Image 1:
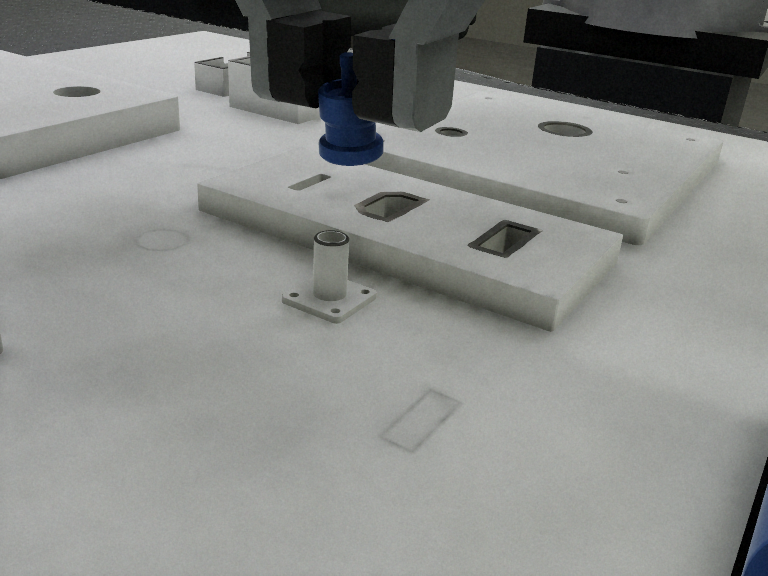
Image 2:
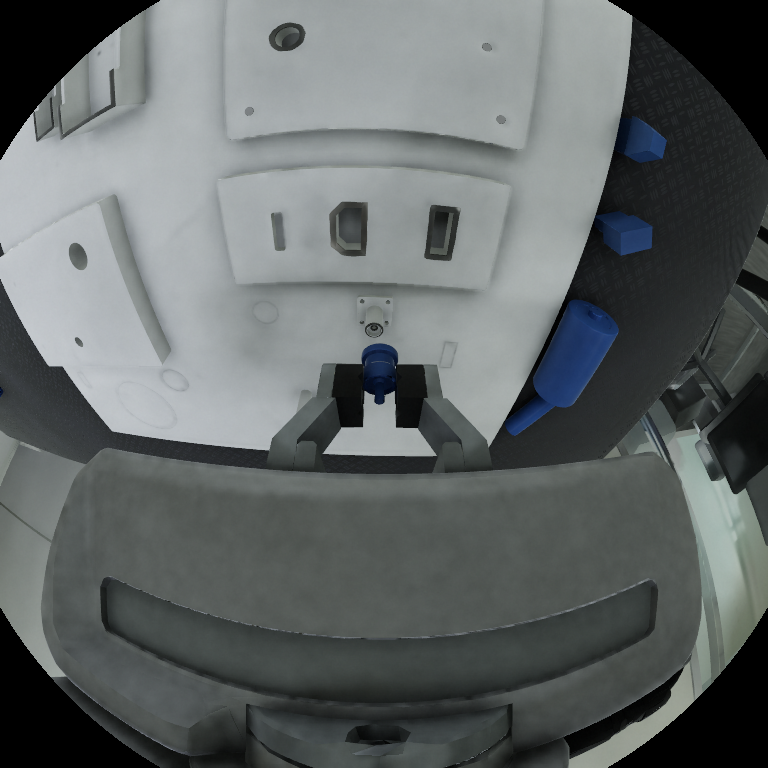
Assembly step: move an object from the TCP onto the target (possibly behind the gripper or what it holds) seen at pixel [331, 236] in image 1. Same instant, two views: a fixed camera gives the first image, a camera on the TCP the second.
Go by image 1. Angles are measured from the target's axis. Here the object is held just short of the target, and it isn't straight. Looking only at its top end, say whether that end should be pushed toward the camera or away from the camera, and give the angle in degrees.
Away from the camera, 5.7°
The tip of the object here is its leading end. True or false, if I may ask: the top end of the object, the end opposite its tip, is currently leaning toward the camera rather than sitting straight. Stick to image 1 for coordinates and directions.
True
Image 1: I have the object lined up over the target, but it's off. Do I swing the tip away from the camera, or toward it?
Toward the camera.
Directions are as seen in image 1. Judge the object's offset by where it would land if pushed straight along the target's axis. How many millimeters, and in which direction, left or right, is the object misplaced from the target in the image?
3.8 mm, right
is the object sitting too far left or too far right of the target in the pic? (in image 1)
too far right
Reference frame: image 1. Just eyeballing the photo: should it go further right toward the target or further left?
It should go further left.
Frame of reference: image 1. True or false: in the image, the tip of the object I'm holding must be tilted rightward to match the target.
False
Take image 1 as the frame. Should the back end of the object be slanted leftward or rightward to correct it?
It should be slanted rightward.
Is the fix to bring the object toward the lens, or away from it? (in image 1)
Toward the lens, 1.2 mm.
